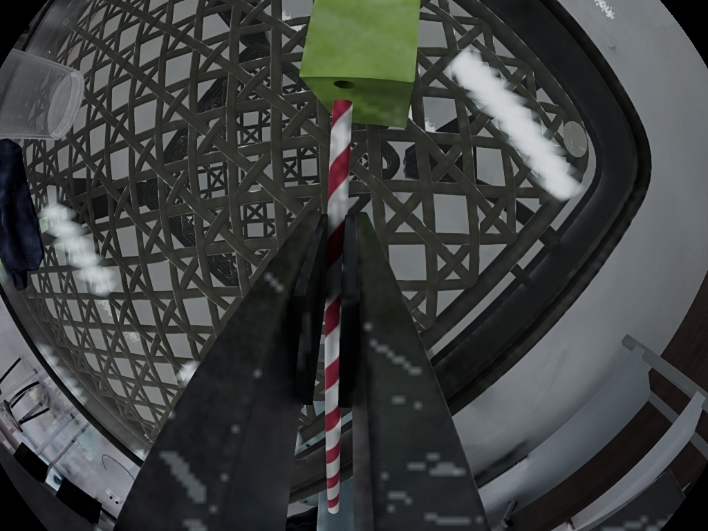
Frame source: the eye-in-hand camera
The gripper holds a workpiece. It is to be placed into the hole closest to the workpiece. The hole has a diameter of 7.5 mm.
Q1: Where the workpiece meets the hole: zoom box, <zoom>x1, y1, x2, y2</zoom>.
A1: <zoom>300, 70, 410, 180</zoom>
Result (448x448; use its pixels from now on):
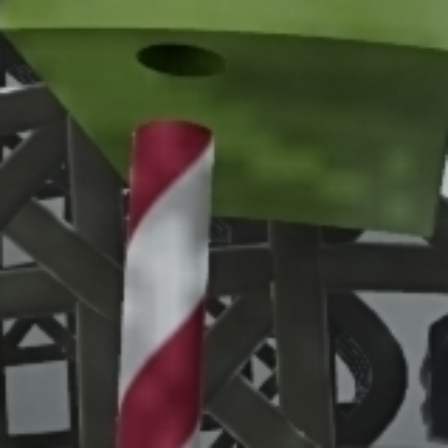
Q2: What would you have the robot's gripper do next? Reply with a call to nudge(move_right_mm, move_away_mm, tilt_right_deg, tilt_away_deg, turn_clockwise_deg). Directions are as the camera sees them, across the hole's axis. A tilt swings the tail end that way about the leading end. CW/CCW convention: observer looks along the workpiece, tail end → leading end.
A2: nudge(-0.1, -0.5, -4, 4, 0)
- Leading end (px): (173, 134)
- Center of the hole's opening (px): (181, 60)
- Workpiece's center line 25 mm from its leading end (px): (159, 424)
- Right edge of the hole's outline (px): (227, 66)
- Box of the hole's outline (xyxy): [135, 43, 228, 77]
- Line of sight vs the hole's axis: 68°
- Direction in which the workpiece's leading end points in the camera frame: [0.04, -0.98, -0.19]
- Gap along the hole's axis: 7 mm
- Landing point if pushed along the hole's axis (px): (183, 62)
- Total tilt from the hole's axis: 6°
